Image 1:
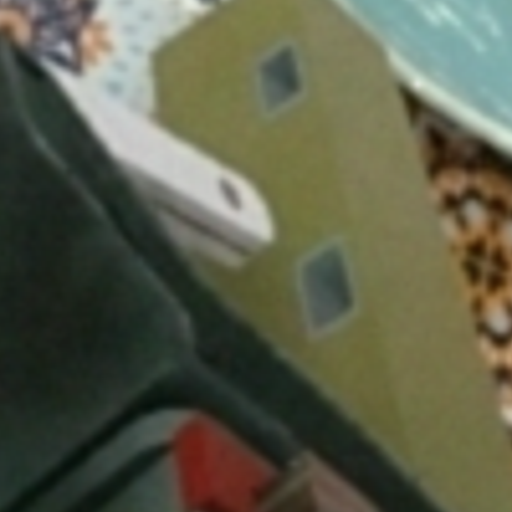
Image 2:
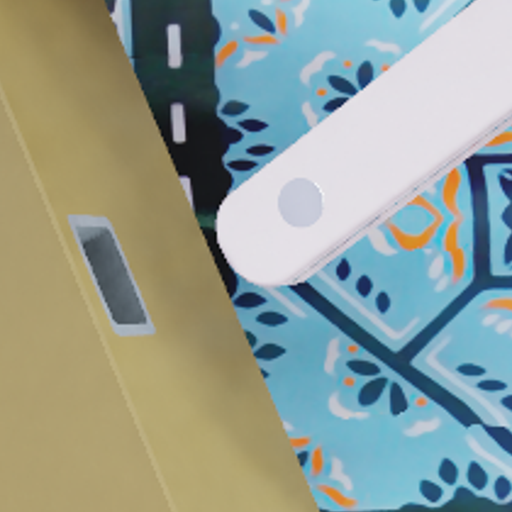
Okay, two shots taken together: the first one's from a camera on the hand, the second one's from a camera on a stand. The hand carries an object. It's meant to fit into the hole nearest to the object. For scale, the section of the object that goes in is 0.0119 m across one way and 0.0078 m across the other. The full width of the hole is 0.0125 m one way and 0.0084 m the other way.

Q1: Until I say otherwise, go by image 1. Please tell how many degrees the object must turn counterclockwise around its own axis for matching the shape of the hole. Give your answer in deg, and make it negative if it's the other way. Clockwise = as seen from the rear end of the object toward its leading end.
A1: -3
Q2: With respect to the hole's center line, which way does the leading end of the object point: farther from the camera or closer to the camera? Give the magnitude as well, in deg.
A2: 8° farther
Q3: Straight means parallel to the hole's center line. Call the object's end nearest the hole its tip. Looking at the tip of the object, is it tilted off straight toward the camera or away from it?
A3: Away
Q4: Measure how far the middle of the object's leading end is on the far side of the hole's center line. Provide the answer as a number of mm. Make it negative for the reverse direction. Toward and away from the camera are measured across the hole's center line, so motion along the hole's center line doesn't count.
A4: 5.7
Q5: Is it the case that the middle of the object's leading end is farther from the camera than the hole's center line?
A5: Yes
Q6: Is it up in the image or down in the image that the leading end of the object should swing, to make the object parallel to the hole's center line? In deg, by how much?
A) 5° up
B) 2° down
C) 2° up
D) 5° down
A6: D
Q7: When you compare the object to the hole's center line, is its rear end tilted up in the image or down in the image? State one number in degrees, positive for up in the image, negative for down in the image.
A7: -5
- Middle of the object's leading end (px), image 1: (253, 232)
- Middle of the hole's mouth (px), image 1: (326, 286)
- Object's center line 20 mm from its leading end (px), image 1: (177, 188)
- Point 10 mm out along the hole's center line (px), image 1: (289, 258)
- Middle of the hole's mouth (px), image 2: (111, 275)
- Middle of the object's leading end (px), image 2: (238, 260)
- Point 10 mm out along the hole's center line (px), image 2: (181, 237)
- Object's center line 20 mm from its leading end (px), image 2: (373, 156)
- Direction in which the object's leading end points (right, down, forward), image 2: [-0.75, 0.54, 0.37]
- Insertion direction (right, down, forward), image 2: [-0.83, 0.40, 0.39]
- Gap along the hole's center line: 14.1 mm
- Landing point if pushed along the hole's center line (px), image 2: (140, 311)
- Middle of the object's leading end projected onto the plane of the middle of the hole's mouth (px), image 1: (305, 272)
